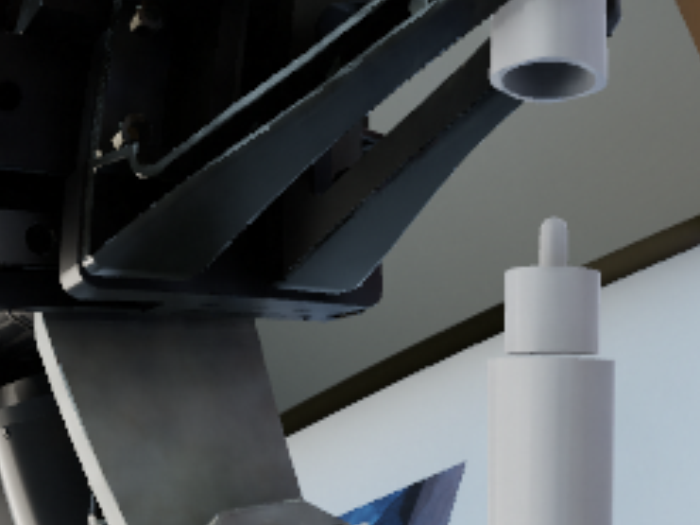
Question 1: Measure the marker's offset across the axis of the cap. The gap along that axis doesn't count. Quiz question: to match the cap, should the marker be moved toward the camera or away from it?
Away from it
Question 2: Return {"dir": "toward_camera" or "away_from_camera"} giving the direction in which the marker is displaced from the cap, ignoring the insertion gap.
{"dir": "toward_camera"}
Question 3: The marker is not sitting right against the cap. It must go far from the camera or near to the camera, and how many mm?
Far from the camera, by 2.5 mm.
